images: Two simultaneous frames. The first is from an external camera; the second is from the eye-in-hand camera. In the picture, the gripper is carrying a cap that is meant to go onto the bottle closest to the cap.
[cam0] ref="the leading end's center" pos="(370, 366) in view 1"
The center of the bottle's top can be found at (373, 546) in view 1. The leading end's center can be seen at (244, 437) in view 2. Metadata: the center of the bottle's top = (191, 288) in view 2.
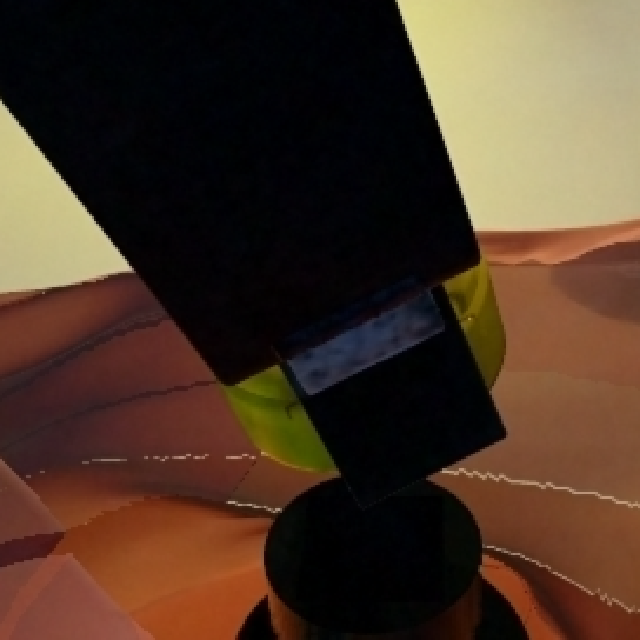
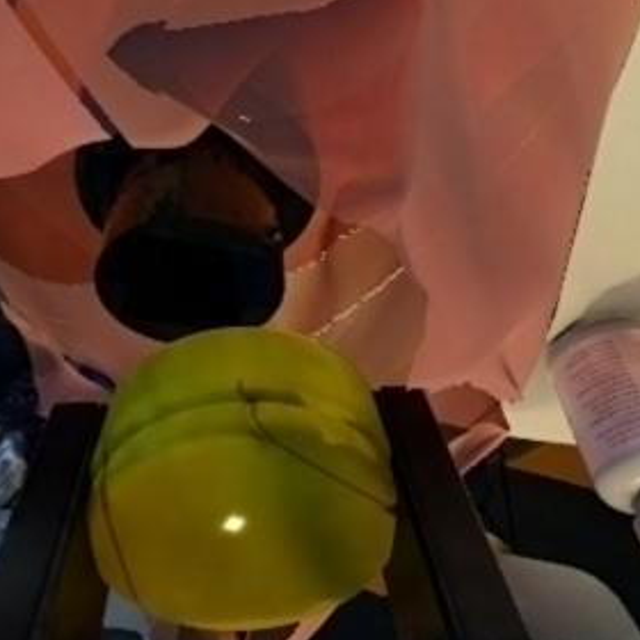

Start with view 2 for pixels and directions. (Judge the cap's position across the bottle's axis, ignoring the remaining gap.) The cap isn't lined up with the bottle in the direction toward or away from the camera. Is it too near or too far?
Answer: Too far
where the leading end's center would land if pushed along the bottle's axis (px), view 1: (378, 500)
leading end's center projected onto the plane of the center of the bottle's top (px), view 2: (244, 299)
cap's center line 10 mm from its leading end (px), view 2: (244, 494)
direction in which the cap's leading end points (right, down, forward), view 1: [0.27, 0.76, 0.59]
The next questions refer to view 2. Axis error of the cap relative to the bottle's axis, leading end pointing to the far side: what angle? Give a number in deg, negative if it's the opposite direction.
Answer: 15
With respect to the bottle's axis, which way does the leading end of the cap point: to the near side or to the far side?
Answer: far side
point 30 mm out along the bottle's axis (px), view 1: (362, 391)
